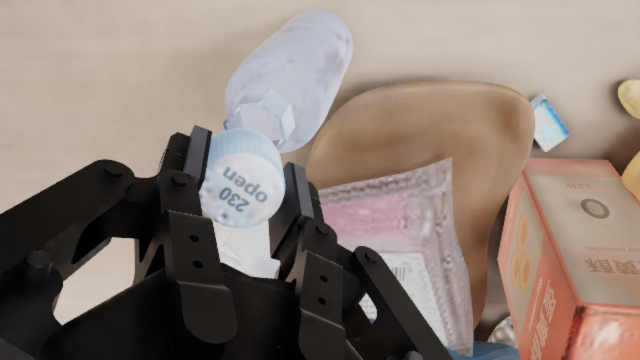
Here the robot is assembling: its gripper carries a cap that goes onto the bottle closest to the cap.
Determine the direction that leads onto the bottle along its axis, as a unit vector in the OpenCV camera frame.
[0.17, -0.47, 0.87]
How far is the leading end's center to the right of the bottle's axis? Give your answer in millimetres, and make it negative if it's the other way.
-1
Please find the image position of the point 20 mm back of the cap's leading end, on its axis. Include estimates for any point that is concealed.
[241, 189]
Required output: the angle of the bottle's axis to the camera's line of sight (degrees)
28 degrees
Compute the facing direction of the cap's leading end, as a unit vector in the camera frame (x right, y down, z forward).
[-0.17, -0.44, 0.88]
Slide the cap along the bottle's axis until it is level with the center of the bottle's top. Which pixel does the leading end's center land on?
[253, 145]
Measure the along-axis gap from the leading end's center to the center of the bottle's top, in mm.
21 mm
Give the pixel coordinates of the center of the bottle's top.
[254, 132]
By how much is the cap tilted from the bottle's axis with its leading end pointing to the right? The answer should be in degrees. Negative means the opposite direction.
-20
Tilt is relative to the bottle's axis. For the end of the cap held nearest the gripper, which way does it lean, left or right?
right
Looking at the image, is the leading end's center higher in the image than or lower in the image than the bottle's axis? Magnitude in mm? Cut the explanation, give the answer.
lower, 6 mm
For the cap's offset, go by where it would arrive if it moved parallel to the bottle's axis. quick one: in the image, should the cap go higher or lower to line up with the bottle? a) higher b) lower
a
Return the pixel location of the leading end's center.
[239, 166]
